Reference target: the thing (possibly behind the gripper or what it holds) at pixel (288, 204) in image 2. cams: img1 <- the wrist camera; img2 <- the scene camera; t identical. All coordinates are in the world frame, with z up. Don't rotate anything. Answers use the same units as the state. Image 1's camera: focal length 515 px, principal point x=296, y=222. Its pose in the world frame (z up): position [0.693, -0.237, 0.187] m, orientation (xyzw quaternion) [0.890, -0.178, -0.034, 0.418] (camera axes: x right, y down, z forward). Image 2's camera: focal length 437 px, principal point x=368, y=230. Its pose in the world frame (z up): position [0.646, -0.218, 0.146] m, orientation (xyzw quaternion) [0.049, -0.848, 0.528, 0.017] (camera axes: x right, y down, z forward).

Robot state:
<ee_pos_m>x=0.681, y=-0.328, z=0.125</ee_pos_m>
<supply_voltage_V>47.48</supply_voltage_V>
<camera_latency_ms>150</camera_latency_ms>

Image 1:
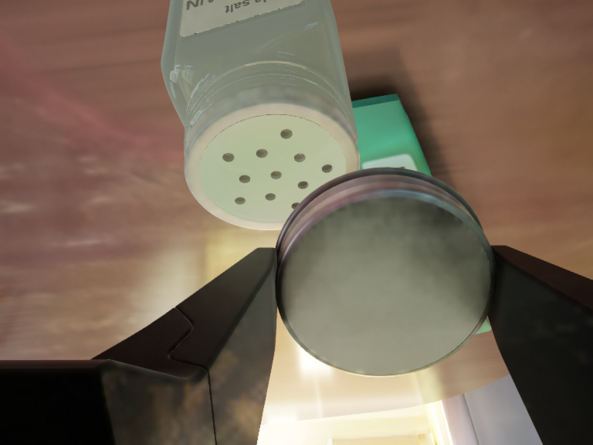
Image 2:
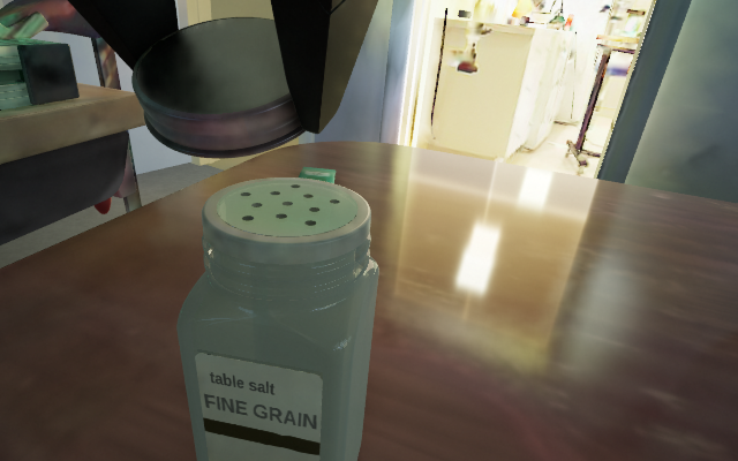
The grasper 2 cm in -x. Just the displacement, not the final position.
x=-0.020, y=0.000, z=0.000
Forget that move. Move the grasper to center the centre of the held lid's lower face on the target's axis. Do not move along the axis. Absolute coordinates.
x=0.665, y=-0.312, z=0.125
